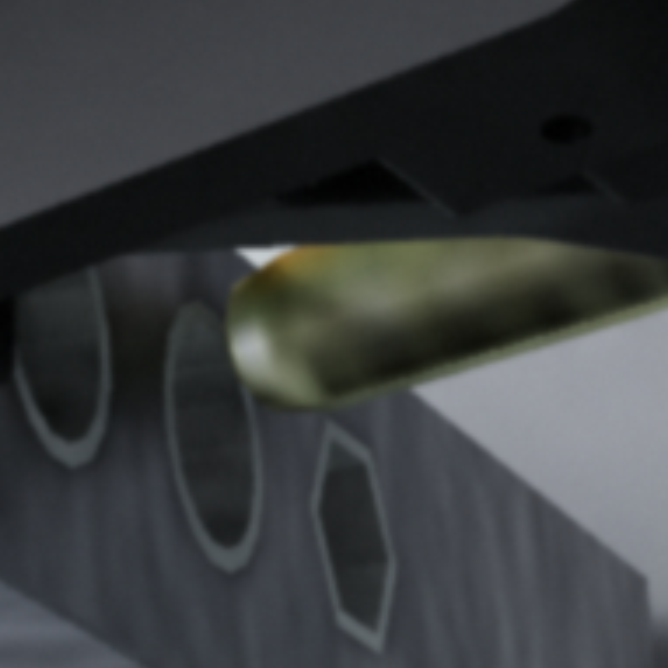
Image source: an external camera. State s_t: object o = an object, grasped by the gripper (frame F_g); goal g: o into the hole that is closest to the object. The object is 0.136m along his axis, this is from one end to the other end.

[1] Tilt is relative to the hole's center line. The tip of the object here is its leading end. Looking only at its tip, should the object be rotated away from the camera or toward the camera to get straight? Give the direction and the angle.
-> Toward the camera, 5°
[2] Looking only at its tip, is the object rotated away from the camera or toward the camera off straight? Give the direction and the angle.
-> Away from the camera, 5°
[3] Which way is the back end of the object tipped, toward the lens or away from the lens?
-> Toward the lens
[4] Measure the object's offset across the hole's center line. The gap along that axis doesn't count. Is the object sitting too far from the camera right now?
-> Yes
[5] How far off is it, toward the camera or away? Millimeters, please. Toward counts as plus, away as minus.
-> -5.2 mm
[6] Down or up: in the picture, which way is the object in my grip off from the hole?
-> up
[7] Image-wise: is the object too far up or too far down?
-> Too far up
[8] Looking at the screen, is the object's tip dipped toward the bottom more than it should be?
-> Yes
